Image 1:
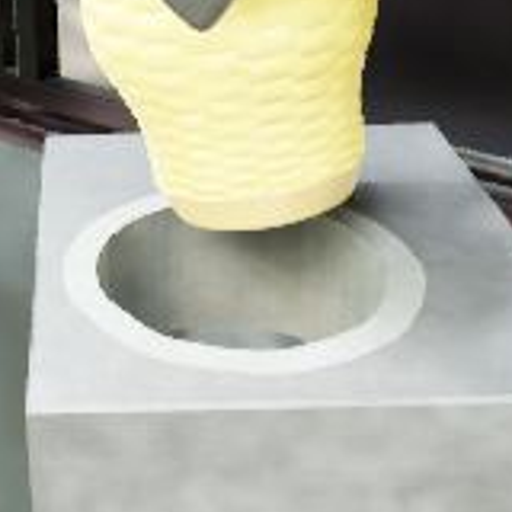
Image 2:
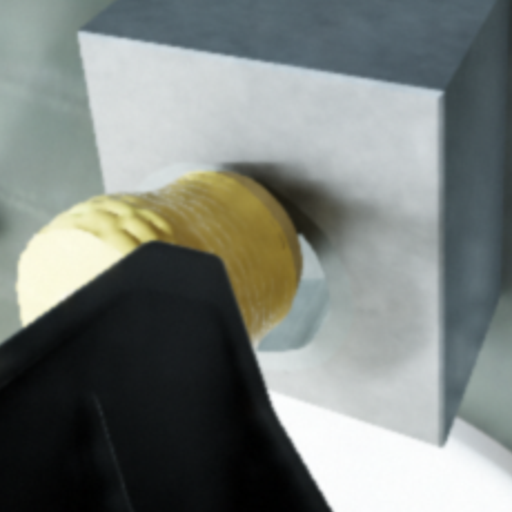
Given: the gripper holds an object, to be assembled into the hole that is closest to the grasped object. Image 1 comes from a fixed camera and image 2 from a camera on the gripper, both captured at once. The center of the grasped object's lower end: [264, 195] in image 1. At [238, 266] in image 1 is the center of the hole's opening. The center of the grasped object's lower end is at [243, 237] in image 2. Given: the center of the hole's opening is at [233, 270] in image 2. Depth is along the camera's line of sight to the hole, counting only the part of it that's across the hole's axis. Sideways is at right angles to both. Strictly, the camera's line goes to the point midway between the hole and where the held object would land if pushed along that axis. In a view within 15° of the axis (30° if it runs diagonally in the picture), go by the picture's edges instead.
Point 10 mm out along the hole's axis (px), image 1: [240, 197]
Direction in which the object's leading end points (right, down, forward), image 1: [0.23, 0.94, 0.26]
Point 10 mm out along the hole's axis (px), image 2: [208, 306]
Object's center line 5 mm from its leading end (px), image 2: [225, 250]
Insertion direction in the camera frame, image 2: [0.48, -0.43, 0.77]
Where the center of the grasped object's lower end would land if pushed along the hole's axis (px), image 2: [253, 223]
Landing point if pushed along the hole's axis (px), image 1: [264, 220]
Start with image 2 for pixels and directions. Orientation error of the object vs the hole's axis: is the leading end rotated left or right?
Right
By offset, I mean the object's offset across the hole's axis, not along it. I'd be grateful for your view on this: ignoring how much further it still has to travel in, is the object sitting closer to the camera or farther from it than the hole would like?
closer
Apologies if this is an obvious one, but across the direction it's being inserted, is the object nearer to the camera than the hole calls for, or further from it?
nearer
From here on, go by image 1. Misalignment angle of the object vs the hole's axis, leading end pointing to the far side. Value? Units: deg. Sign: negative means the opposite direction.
-6
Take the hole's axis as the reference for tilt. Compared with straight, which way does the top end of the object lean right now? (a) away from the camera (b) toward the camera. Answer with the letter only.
a
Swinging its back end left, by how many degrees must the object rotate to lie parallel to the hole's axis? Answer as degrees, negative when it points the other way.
-12
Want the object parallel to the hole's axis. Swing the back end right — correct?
Yes
